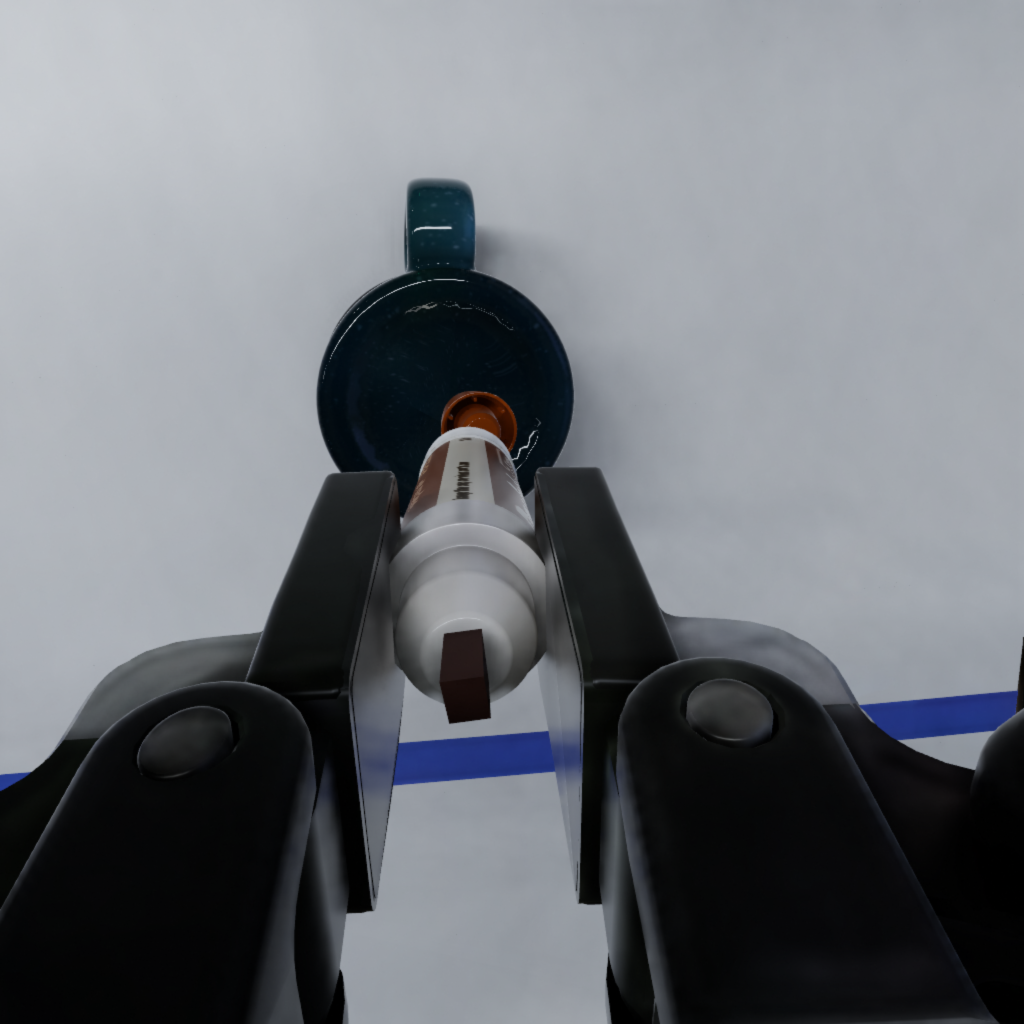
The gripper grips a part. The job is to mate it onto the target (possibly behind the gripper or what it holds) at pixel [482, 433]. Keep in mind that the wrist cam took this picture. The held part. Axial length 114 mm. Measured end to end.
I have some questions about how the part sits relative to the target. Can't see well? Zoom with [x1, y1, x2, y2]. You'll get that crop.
[380, 390, 530, 540]
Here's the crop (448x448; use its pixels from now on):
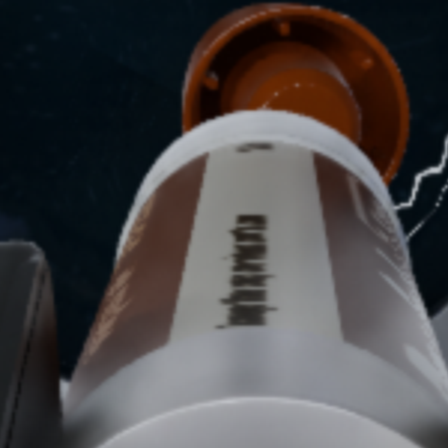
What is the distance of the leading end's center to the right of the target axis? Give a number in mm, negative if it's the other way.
-5.8
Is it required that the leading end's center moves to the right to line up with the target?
Yes
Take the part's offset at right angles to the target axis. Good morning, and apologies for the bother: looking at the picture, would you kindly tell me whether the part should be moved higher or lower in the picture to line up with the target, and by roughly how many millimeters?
Higher, by 4.3 mm
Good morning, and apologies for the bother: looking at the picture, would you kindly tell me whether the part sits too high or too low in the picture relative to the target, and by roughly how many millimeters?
Too low, by 4.3 mm
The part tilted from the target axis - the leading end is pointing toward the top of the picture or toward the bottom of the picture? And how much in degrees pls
2° down
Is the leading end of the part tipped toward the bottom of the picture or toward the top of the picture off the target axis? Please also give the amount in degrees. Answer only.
2° down
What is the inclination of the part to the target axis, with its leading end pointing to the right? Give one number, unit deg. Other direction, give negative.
6
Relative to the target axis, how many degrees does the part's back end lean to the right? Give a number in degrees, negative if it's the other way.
-6
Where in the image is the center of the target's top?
[304, 129]
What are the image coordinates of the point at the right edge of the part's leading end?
[398, 242]
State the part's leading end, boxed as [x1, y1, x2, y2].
[128, 109, 398, 376]
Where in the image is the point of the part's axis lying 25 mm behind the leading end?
[263, 305]
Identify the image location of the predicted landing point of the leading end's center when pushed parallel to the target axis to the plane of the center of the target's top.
[229, 186]
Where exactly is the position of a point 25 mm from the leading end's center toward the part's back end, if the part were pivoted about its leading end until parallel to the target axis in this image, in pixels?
[306, 316]
